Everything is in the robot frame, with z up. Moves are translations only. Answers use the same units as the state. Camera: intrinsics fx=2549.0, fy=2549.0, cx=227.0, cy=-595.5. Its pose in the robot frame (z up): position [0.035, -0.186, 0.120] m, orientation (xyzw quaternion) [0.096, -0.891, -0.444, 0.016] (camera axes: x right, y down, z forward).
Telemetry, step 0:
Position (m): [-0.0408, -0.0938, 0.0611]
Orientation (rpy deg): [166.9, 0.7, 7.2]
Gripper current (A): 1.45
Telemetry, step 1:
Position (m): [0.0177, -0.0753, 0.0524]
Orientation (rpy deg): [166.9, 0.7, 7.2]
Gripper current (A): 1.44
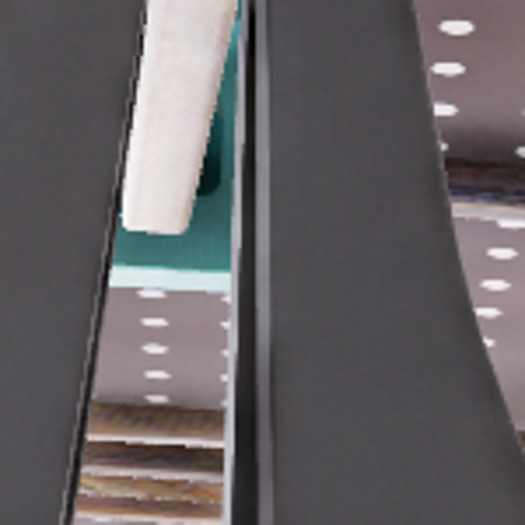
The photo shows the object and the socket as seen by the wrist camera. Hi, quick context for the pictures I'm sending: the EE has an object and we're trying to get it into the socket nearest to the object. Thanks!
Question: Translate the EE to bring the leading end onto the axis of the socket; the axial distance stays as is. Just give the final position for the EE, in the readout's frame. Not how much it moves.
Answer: [0.0170, -0.0769, 0.0470]
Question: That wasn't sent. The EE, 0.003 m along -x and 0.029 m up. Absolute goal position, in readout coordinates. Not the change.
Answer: [0.0147, -0.0753, 0.0814]
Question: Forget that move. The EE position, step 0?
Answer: [-0.0408, -0.0938, 0.0611]
